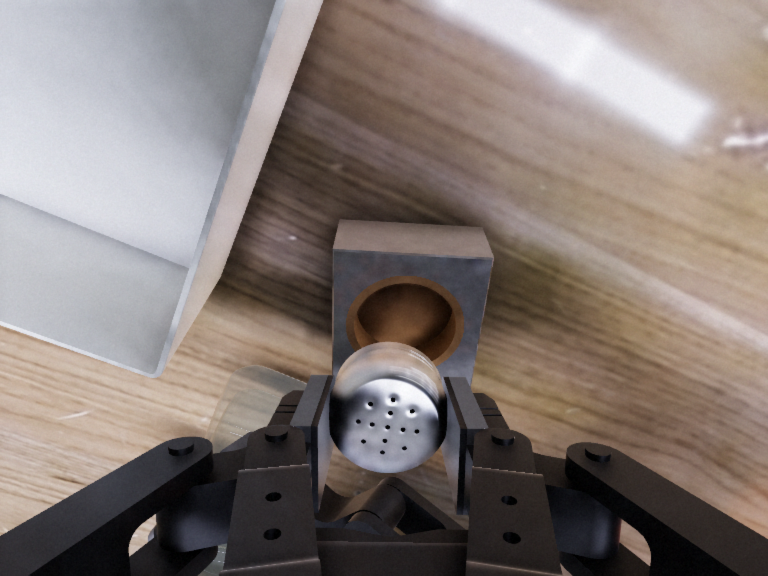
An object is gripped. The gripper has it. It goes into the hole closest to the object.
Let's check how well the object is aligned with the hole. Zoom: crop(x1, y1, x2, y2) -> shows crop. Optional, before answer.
crop(290, 160, 590, 460)
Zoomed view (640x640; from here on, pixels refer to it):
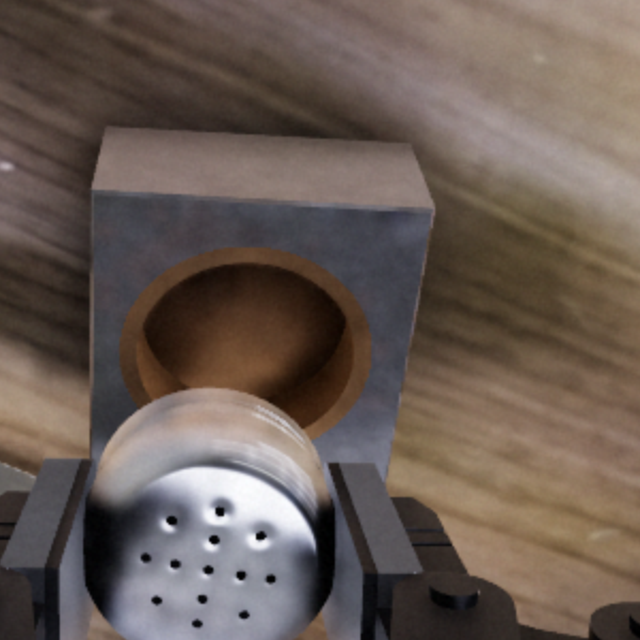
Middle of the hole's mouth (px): [245, 357]
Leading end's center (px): [210, 496]
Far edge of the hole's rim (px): [245, 443]
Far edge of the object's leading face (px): [212, 599]
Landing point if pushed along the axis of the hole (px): [211, 387]
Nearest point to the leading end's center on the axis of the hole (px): [249, 464]
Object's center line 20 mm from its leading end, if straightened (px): [209, 601]
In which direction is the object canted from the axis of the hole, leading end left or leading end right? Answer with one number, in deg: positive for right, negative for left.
0
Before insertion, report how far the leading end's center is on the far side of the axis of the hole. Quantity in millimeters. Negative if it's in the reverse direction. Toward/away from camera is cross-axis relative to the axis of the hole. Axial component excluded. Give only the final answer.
+5.8
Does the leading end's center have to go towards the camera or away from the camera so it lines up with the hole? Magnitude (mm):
Towards, 5.8 mm
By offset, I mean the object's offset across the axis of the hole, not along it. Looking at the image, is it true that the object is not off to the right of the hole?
Yes
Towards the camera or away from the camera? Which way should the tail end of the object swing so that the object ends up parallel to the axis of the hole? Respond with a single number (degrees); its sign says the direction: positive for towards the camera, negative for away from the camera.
-15
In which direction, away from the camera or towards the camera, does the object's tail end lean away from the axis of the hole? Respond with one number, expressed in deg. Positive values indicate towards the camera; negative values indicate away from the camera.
+15
